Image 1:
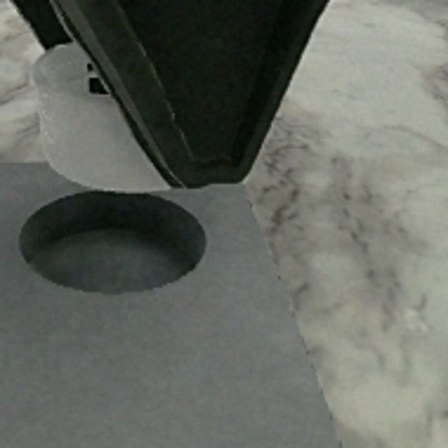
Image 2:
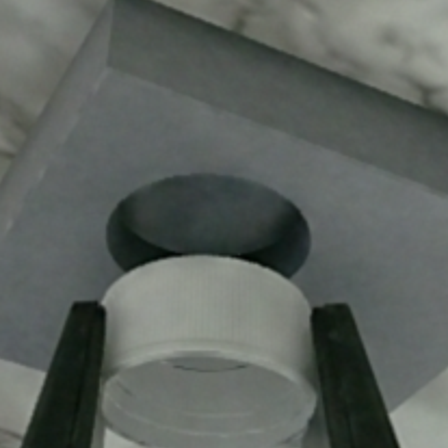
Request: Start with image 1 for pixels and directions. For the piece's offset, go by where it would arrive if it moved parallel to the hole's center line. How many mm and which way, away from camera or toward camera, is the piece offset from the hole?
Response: 2 mm away from the camera.
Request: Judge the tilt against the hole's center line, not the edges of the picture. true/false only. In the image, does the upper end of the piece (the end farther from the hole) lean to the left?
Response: true
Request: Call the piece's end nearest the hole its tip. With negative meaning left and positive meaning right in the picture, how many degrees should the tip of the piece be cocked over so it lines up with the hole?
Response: -3°
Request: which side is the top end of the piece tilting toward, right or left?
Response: left
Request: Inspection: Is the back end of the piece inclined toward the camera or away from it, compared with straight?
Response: The back end is inclined 2° toward the camera.
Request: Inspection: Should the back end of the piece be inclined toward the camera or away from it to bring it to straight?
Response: The back end should be inclined 2° away from the camera.
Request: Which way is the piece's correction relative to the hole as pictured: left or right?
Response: Left
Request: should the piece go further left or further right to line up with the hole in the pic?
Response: further left
